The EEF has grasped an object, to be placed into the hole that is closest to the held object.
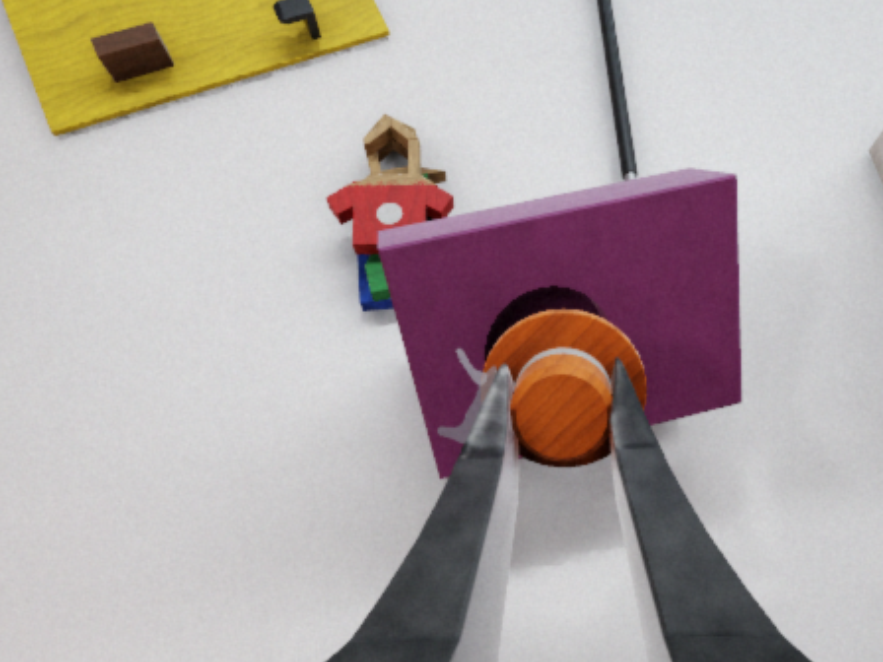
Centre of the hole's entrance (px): (550, 352)
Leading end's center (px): (563, 389)
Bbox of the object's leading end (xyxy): [482, 308, 645, 462]
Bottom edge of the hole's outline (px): (549, 412)
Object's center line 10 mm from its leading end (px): (562, 406)
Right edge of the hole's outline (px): (613, 347)
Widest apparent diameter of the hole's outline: 132 px
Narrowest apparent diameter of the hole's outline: 121 px
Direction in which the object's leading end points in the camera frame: [0.06, -0.40, 0.92]
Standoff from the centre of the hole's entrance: 38.8 mm
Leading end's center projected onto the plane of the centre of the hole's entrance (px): (527, 337)
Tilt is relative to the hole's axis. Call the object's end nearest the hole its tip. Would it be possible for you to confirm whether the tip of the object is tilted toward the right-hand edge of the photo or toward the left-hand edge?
It is tilted toward the right-hand edge.
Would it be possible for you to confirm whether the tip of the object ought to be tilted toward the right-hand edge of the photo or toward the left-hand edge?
It ought to be tilted toward the left-hand edge.
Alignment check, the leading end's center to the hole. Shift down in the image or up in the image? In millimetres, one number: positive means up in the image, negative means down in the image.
-4.6
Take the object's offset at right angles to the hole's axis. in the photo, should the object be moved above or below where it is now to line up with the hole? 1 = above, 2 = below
2
